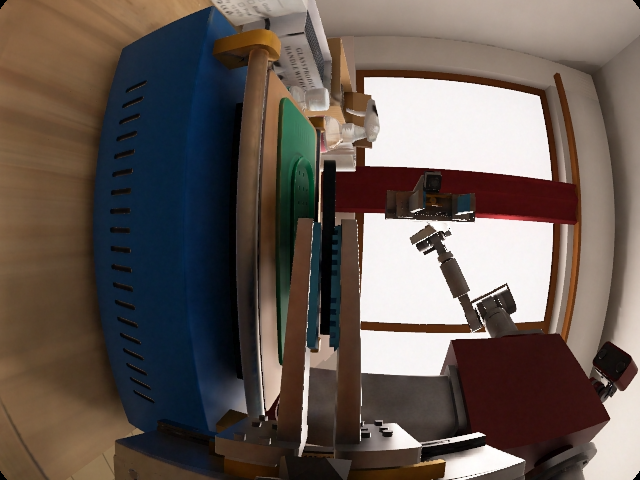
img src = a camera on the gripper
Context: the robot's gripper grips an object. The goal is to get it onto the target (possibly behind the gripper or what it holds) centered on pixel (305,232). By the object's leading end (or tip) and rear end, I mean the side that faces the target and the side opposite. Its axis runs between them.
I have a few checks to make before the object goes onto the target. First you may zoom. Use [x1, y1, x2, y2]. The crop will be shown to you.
[180, 10, 490, 320]
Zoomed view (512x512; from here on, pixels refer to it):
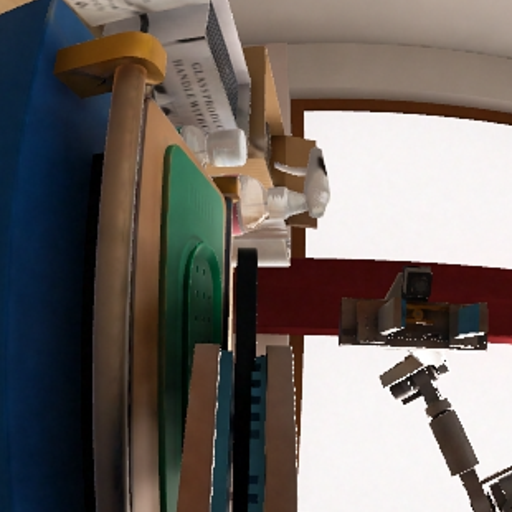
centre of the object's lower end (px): x=242, y=368
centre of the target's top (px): x=206, y=368
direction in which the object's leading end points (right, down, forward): [-1.00, -0.03, 0.05]
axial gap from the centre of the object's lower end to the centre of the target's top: 16.2 mm
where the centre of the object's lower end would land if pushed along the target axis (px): x=204, y=367
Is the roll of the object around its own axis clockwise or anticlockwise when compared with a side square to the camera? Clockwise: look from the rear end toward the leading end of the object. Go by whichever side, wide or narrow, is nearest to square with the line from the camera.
anticlockwise
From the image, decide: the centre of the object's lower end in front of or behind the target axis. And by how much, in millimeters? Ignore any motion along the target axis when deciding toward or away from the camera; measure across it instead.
Can't tell exactly from this view: probably between 6.0 mm in front and 5.0 mm behind. I'd look again from closer, or from another side.
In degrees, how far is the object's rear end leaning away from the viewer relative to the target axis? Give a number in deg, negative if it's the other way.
9.2
